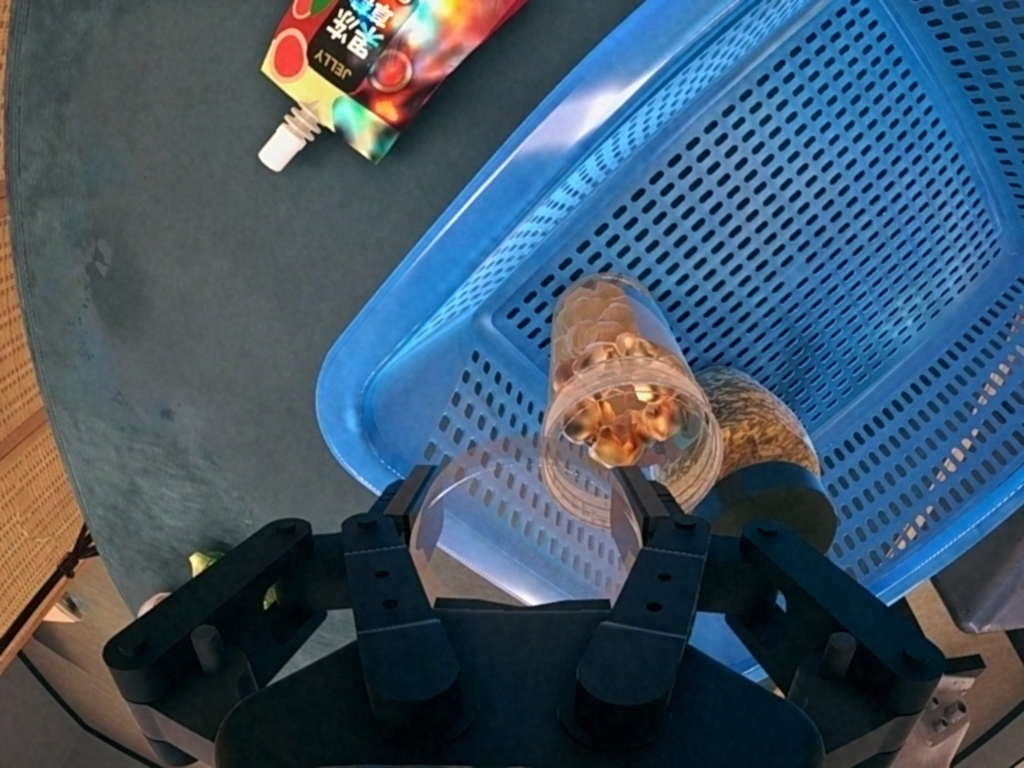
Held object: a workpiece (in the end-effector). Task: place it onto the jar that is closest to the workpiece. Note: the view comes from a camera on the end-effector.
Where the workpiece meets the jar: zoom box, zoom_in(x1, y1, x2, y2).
zoom_in(350, 148, 970, 768)
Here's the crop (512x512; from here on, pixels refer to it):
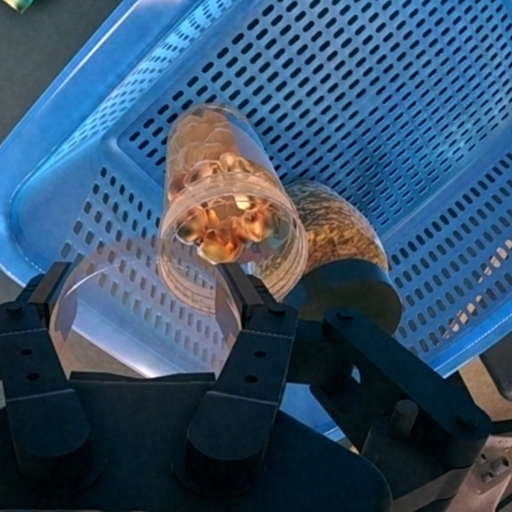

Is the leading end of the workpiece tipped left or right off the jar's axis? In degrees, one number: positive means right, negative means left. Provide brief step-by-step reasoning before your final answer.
Leading end at (145, 320)
10 mm back along its center line: (145, 337)
If it were straight, that would be at (143, 344)
The difference has a component of 2.9 px right
At about 3.45 px/mm, that's 2.9 / 3.45 = 0.8 mm
Its back end leans asin(0.8 / 10) = 5° that way, so its leading end points left
So: -5

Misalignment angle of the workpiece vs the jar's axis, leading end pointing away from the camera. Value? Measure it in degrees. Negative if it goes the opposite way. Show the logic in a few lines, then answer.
If it were straight, the workpiece would be seen about 44° from end-on
It's seen about 30° from end-on
Its back end leans 44 - 30 = 14° toward the camera, so its leading end points away from the camera
So: 14

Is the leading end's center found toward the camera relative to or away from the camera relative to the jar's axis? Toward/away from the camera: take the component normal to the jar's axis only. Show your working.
Leading end at (145, 320), jar at (233, 261)
Gap along the axis ≈ 27.1 mm
Pushed straight on, it lands at (150, 268)
Its miss has a component of 3.1 px away from the camera
Scale that way ≈ 2.25 px/mm
Offset = 3.1 / 2.25 = 1.4 mm
So: Away

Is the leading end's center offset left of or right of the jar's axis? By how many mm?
Left, 29.8 mm

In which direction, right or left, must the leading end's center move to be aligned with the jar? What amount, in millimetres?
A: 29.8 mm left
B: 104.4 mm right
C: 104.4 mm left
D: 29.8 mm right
D

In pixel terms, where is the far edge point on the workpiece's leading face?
(152, 388)

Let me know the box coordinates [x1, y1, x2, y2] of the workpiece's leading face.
[58, 237, 232, 389]

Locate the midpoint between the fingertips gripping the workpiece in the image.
(146, 290)

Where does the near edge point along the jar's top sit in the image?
(234, 191)

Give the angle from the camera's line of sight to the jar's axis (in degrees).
37°

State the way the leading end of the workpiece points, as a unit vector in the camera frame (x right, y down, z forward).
[0.03, -0.22, 0.97]

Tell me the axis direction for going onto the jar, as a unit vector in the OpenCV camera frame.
[0.09, -0.46, 0.88]

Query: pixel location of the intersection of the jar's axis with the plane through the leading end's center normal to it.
(242, 313)
